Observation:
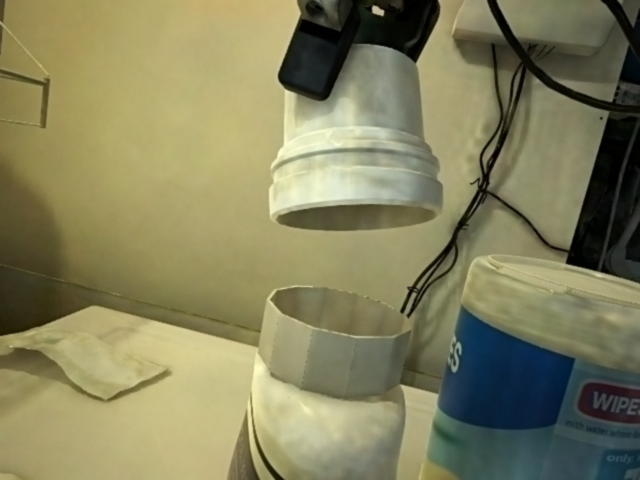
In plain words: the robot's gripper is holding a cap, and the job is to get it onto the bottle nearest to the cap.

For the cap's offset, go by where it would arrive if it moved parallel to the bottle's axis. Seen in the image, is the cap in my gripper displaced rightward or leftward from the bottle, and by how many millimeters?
Leftward, 0.8 mm

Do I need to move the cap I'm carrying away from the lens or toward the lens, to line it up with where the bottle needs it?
I need to move it away from the lens.

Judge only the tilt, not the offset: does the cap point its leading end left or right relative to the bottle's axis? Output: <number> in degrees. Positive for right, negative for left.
13

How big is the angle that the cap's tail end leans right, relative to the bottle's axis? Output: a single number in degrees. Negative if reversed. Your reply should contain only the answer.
-13

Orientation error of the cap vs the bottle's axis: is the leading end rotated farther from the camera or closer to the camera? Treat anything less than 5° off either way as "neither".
closer
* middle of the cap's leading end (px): (354, 219)
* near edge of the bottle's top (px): (334, 333)
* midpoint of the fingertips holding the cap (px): (312, 136)
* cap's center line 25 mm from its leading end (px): (353, 162)
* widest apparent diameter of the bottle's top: 146 px
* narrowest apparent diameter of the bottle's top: 45 px
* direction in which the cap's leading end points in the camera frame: [0.02, 0.99, -0.12]
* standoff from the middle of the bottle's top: 40.4 mm
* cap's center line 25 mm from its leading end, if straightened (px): (366, 161)
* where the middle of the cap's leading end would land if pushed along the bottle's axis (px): (336, 309)
